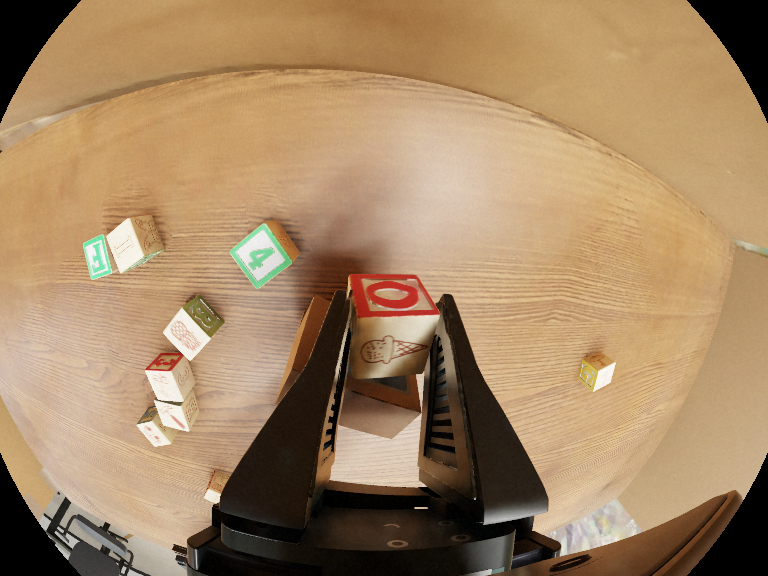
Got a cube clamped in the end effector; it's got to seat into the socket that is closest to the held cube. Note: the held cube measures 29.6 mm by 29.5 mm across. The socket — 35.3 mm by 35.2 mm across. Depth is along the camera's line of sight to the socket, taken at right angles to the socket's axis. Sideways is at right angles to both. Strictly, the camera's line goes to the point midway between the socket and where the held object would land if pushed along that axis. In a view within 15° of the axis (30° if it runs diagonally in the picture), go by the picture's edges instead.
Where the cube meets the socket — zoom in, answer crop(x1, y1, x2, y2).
crop(230, 240, 490, 500)
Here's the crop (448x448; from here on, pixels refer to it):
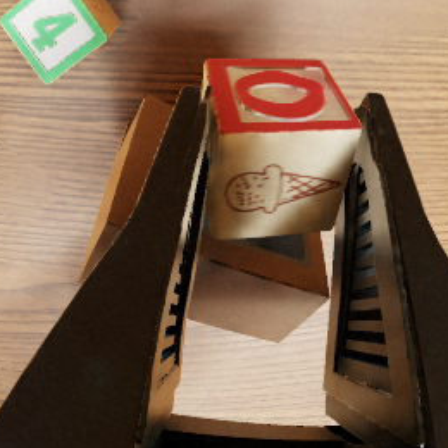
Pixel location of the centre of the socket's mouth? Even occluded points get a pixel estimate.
[249, 198]
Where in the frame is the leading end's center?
[262, 193]
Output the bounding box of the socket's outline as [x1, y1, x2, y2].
[189, 139, 305, 262]
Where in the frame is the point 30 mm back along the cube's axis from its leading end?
[278, 91]
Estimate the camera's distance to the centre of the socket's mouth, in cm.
14.6 cm
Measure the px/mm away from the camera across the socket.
2.1
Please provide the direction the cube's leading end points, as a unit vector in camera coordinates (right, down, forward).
[-0.12, 0.86, 0.50]
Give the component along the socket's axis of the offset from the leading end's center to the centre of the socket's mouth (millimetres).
15 mm
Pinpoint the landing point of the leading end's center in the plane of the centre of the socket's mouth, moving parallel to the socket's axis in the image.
[234, 229]
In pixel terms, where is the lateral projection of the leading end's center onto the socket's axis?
[276, 163]
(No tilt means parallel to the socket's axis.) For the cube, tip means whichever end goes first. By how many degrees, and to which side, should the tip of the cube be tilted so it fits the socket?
20.1° to the left
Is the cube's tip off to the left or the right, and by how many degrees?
The right, 20.1°
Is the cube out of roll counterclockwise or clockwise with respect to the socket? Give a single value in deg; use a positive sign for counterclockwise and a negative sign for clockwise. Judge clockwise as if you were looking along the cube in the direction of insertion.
10.3
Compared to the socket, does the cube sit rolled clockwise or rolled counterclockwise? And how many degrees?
Counterclockwise, 10.3 degrees
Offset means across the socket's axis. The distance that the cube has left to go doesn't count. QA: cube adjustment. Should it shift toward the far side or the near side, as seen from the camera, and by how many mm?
Far side, 15 mm
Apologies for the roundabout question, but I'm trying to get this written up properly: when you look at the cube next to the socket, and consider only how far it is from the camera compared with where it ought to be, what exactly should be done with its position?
Move it farther from the camera
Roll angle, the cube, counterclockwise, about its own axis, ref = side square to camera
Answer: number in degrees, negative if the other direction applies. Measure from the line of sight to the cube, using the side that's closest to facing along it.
17.7
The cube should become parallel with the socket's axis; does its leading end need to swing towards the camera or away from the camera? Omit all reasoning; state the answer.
Towards
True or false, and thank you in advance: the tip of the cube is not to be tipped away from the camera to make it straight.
True
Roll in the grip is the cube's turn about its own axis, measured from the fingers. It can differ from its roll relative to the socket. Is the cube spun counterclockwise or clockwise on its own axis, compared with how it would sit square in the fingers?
Counterclockwise
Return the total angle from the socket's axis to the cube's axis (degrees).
22.4 degrees
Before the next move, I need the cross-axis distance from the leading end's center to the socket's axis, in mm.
15 mm
